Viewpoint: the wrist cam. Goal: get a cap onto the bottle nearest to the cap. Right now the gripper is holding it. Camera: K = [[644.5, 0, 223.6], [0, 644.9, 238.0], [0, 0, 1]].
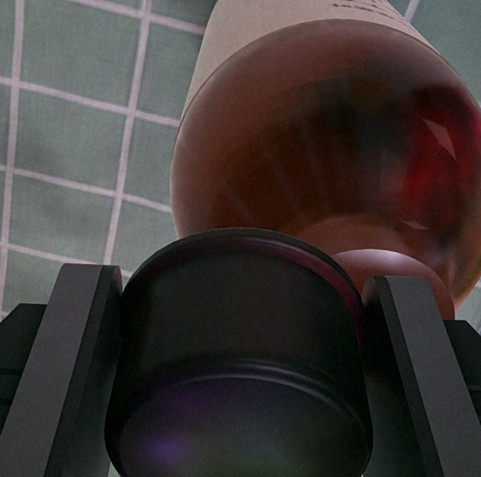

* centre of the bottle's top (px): (361, 327)
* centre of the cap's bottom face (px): (240, 326)
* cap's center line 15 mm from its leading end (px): (238, 414)
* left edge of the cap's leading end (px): (122, 335)
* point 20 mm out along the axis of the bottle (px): (386, 434)
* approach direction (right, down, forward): [0.04, -0.50, 0.86]
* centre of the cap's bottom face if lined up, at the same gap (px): (364, 343)
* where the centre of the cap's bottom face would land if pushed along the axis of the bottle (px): (241, 311)
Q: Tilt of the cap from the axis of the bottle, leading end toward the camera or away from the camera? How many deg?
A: 6 deg toward
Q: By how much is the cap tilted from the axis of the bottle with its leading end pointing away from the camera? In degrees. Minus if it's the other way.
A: -6
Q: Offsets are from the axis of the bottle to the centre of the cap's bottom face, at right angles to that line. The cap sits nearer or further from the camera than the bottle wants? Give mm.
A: Nearer, 4.9 mm.
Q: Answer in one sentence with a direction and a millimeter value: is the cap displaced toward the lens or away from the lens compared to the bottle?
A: It is displaced 4.9 mm toward the lens.
